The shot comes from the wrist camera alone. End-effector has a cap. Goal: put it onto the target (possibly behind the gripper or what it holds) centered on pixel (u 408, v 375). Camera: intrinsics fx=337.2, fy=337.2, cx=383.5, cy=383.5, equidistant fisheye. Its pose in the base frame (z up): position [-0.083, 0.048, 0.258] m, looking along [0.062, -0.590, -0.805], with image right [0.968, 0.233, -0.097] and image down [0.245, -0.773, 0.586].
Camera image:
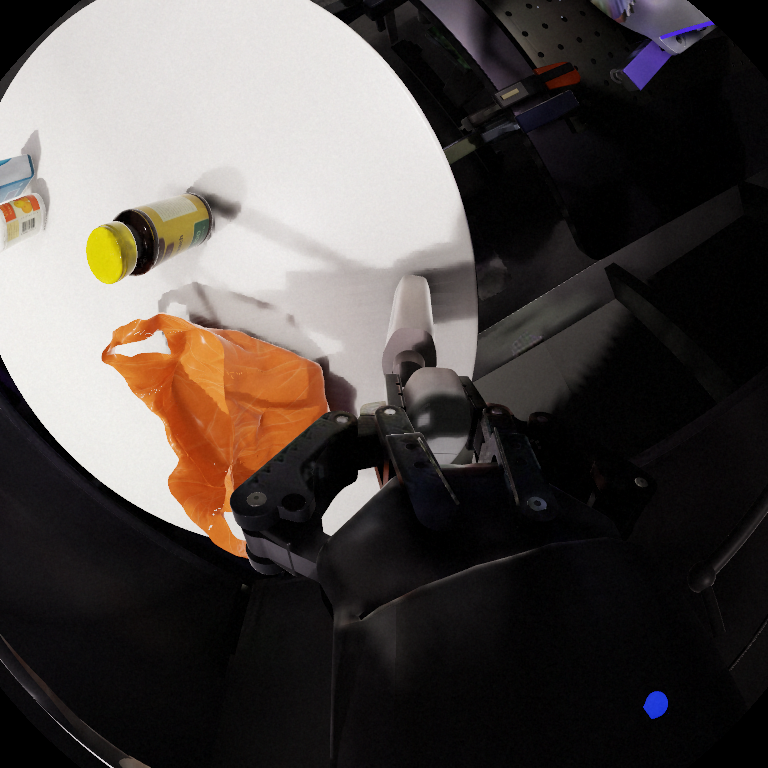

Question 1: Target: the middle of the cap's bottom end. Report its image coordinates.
[429, 407]
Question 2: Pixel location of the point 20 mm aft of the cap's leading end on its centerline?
[435, 435]
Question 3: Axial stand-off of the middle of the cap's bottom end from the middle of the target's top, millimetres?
25.5 mm
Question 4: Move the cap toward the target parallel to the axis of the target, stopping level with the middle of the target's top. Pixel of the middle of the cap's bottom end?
[428, 377]
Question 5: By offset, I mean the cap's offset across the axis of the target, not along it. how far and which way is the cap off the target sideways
11.1 mm right
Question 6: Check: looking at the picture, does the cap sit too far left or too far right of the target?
Too far right
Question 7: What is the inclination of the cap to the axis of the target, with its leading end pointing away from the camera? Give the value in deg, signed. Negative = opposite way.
1
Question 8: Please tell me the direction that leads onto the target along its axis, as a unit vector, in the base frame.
[0.00, 0.00, -1.00]
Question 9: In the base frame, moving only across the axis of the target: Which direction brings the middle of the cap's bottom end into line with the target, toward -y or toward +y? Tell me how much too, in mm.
-y, 2.3 mm
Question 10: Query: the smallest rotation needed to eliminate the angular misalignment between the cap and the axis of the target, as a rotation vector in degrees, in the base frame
[3, -7, 0]
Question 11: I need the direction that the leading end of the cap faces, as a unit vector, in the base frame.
[-0.12, -0.06, -0.99]
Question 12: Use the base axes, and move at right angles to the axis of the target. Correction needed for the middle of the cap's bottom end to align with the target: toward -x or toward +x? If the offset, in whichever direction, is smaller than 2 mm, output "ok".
-x
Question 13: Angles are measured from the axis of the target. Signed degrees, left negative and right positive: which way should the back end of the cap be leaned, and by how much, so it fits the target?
-8°
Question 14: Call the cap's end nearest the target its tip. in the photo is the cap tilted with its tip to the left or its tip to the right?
left
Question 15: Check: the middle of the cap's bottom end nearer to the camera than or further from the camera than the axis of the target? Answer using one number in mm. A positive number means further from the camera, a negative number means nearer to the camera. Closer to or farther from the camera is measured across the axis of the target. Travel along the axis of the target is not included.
0.8
